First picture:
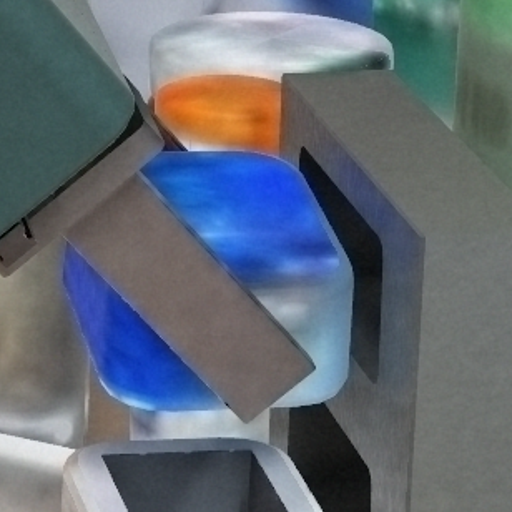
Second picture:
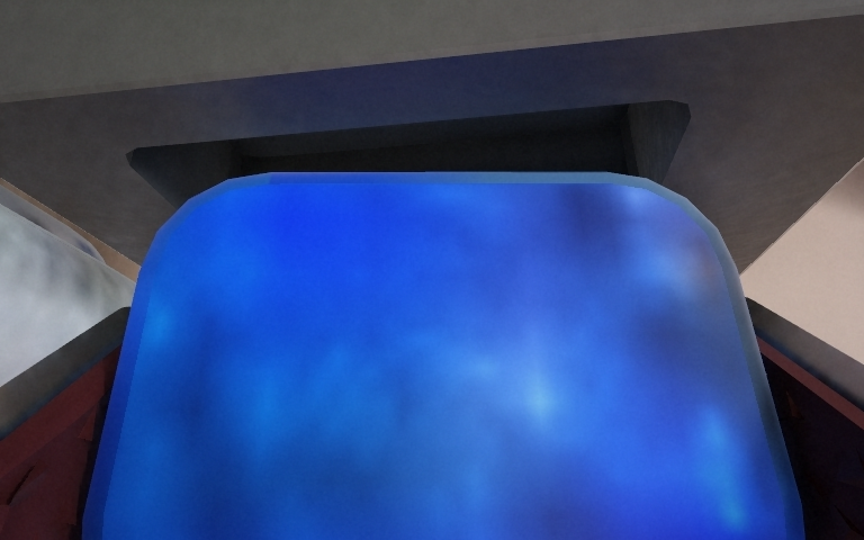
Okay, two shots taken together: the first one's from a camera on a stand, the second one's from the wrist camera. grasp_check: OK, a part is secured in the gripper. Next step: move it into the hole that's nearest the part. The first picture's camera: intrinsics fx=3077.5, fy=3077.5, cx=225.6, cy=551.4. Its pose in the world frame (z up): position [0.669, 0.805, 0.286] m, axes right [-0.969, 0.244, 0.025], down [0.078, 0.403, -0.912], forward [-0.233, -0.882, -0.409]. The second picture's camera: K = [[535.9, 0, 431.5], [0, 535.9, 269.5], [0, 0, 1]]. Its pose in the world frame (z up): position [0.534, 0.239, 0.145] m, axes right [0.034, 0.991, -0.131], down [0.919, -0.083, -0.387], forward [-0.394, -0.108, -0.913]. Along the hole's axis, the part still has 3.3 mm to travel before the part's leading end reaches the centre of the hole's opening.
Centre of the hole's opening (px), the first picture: [336, 261]
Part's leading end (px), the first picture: [325, 271]
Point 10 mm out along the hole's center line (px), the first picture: [289, 263]
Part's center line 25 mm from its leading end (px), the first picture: [205, 279]
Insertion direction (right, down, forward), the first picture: [0.97, -0.07, 0.21]
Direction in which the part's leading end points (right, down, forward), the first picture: [0.97, -0.08, 0.21]
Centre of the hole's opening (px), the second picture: [410, 195]
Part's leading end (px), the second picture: [436, 217]
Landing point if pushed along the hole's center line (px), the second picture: [436, 196]
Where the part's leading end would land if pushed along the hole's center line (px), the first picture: [341, 270]
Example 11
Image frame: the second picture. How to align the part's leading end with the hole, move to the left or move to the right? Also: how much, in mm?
Left, 3.5 mm
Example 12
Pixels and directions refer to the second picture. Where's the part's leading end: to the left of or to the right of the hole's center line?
Right
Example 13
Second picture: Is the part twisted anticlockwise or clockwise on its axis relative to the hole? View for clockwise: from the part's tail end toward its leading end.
Clockwise
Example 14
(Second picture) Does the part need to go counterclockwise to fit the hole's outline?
Yes
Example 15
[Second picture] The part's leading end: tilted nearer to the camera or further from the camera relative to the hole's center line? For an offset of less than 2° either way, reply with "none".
none
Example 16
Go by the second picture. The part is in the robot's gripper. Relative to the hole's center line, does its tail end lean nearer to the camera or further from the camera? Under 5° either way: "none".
none
